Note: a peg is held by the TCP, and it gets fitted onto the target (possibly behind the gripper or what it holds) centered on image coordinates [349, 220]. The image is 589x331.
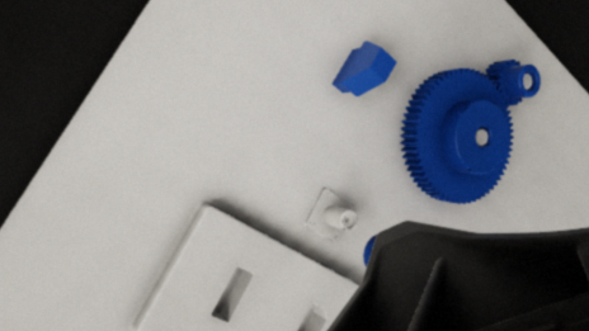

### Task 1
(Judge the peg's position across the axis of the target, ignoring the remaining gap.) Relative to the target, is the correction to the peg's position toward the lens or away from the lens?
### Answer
Away from the lens

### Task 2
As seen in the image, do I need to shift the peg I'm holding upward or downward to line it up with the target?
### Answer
upward

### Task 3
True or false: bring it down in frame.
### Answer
False

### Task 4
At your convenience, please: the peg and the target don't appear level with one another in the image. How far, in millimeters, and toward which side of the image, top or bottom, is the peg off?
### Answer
Toward the bottom, 8.3 mm
